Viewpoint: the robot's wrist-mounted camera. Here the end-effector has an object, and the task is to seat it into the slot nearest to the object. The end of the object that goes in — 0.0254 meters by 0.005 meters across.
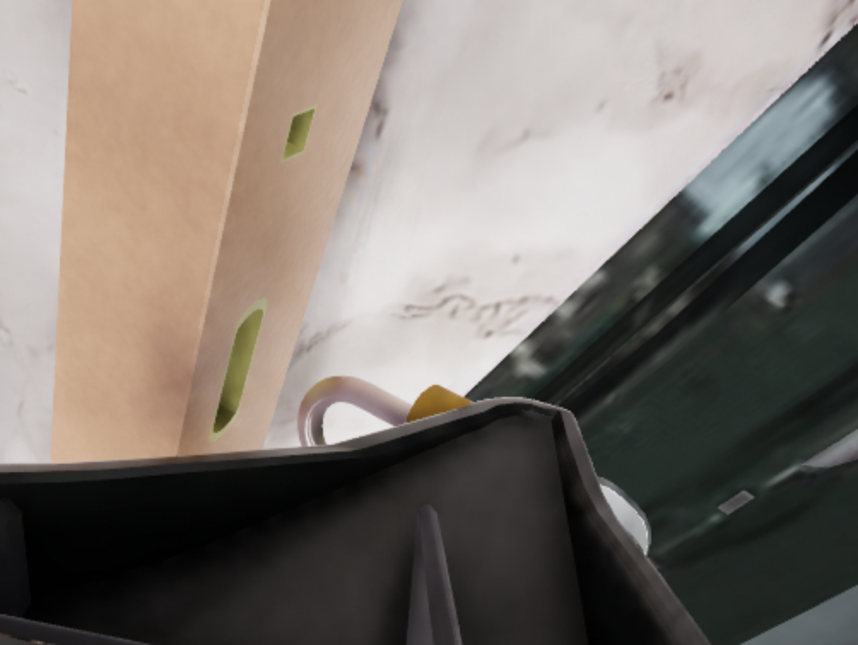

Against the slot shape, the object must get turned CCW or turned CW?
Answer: CCW
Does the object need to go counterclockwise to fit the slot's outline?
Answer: Yes
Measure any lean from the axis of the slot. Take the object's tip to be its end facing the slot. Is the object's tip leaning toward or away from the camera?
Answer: It's leaning away from the camera.
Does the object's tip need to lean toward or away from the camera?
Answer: It needs to lean toward the camera.
